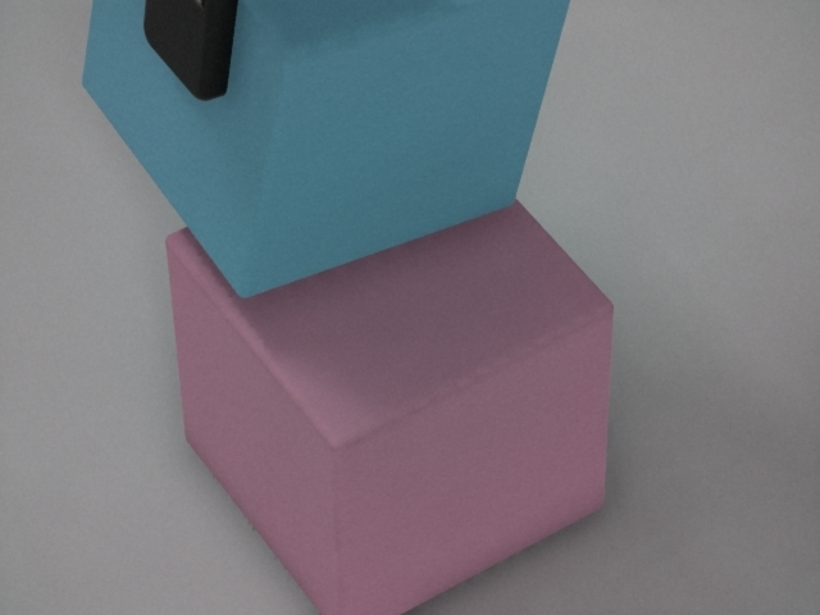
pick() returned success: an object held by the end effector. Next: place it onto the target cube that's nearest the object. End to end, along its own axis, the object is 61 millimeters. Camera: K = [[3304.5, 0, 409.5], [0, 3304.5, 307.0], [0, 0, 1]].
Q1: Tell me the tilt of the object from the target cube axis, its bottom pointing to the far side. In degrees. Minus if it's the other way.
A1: -1
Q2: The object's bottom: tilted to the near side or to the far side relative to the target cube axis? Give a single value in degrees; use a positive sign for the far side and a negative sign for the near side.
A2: -1
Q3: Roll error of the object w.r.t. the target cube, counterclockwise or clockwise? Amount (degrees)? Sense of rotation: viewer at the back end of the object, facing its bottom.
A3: 0 degrees
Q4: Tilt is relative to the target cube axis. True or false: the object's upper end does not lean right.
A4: false
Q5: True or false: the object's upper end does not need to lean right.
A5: true
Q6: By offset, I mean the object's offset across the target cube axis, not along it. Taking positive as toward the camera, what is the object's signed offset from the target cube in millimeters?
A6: -22.5 mm
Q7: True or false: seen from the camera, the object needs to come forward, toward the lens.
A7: True
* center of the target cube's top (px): (387, 268)
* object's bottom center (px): (296, 145)
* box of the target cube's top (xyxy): [160, 104, 618, 448]
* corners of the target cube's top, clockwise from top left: (160, 234), (435, 104), (618, 303), (334, 448)
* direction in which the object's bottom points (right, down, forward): [-0.17, 0.67, 0.72]
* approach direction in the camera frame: [0.01, 0.66, 0.75]
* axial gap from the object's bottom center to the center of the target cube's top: 10.3 mm
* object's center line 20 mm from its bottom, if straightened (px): (292, 68)
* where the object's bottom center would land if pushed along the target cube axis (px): (299, 183)
